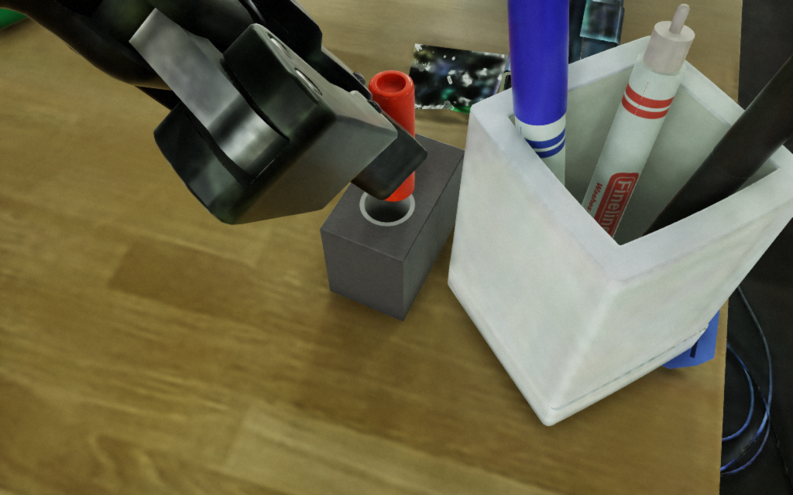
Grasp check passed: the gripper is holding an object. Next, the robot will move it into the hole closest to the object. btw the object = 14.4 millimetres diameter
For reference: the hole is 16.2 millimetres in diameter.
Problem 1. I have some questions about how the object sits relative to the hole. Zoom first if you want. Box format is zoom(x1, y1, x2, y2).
zoom(280, 70, 480, 270)
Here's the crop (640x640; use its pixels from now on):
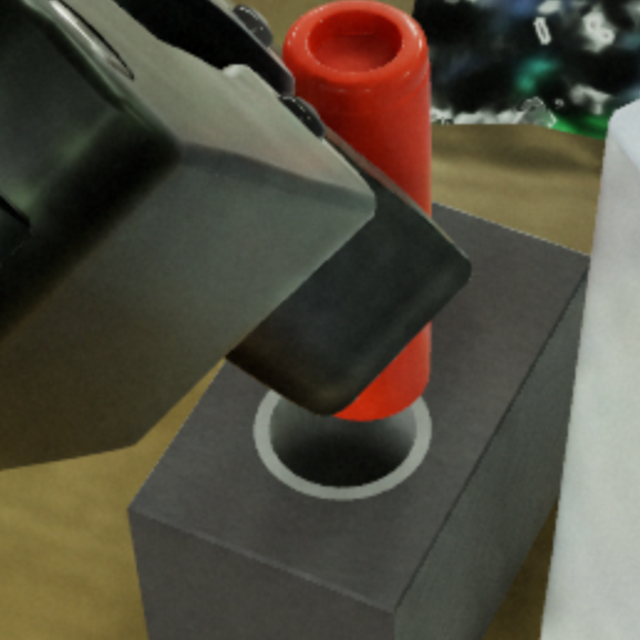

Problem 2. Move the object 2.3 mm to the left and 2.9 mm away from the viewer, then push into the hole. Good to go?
Not yet. That move goes the wrong way. Tilt the object's upper end 3° toward the viewer, pivoting on its bottom. Move the object 2.3 mm to the left and 2.9 mm toward the viewer. Then push it straight in.
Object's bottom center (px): (363, 372)
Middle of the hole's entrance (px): (342, 428)
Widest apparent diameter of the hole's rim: 148 px
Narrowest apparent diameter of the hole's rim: 116 px
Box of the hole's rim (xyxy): [268, 371, 416, 487]
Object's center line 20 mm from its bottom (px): (359, 237)
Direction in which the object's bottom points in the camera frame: [0.01, 0.61, 0.79]
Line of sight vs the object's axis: 43°
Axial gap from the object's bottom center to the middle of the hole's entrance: 6.1 mm
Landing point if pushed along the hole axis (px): (363, 407)
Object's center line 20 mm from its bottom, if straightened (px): (361, 245)
